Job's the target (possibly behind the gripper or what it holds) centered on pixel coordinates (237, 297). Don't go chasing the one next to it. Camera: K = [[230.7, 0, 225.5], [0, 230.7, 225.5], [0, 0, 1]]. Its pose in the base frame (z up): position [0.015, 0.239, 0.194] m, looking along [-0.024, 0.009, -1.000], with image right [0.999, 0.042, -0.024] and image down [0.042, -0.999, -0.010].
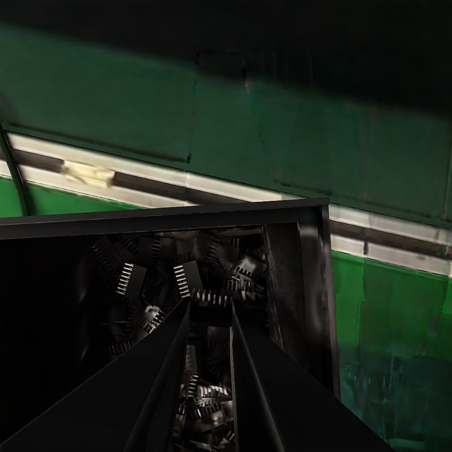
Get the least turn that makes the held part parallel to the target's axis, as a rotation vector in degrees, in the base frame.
[-10, 4, 0]
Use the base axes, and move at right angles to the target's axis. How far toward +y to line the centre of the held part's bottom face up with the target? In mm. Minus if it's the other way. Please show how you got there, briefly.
Move to the right ≈ 13.3 mm, along [1.00, -0.03, 0.00]
Move further from the camera ≈ 4.8 mm, along [-0.03, -1.00, 0.00]
y: 13.3 × -0.03 + 4.8 × -1.0 = -5.2 mm
=> -5.2
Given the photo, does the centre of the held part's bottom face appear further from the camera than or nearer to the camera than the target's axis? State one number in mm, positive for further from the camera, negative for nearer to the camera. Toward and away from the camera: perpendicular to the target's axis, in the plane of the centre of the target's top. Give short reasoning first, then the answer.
Leading end at (212, 304), target at (237, 297)
Gap along the axis ≈ 29.8 mm
Pushed straight on, it lands at (216, 288)
Its miss has a component of 7.9 px nearer to the camera
Scale that way ≈ 1.67 px/mm
Offset = 7.9 / 1.67 = 4.7 mm
=> -4.7
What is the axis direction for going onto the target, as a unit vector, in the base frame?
[0.00, 0.00, -1.00]
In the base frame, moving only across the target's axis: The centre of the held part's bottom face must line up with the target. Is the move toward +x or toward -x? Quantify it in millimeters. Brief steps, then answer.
Move to the right ≈ 13.3 mm, along [1.00, -0.03, 0.00]
Move further from the camera ≈ 4.8 mm, along [-0.03, -1.00, 0.00]
x: 13.3 × 1.0 + 4.8 × -0.03 = 13.2 mm
=> +x, 13.2 mm
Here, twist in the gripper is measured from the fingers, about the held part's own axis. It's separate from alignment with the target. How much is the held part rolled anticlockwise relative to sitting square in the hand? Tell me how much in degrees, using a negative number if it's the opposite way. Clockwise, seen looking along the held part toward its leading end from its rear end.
-1
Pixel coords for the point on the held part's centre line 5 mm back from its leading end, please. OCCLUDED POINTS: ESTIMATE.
(210, 309)
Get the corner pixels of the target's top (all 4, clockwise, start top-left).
(221, 288), (255, 292), (254, 306), (219, 303)
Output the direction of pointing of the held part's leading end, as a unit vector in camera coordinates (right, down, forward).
[0.09, -0.17, 0.98]
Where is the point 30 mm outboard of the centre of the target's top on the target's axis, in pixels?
(239, 316)
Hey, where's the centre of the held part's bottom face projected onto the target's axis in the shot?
(239, 316)
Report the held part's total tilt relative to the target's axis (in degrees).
11°
